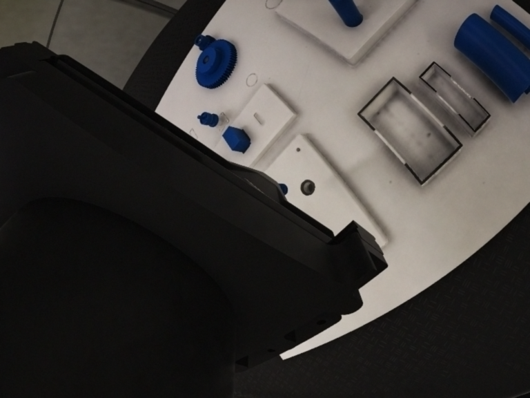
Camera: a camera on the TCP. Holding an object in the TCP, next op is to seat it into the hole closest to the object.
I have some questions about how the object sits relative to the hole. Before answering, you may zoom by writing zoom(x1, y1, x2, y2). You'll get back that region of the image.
zoom(250, 150, 350, 250)
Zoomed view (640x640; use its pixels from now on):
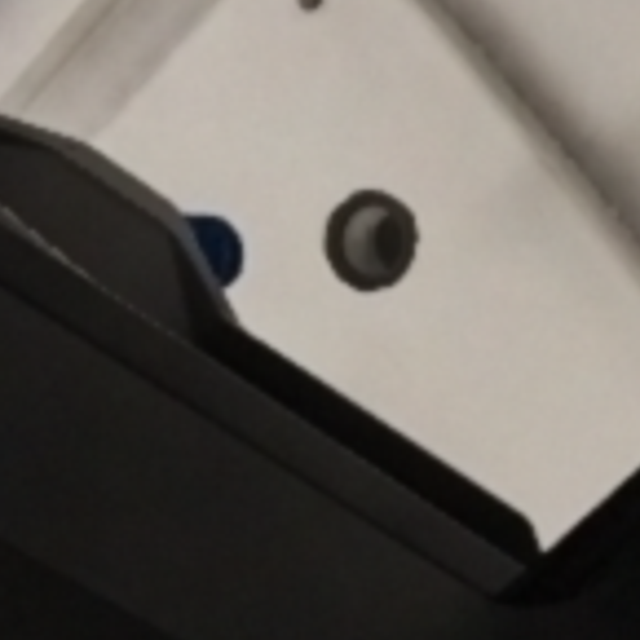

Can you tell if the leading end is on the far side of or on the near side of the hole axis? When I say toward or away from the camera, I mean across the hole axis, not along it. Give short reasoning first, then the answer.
Leading end at (207,254), hole at (370,240)
Gap along the axis ≈ 40.0 mm
Pushed straight in, it lands at (381,254)
Its miss has a component of 11.1 px to the near side
Scale that way ≈ 7.19 px/mm
Offset = 11.1 / 7.19 = 1.5 mm
Final answer: near side
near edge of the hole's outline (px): (402,241)
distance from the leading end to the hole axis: 2.2 mm
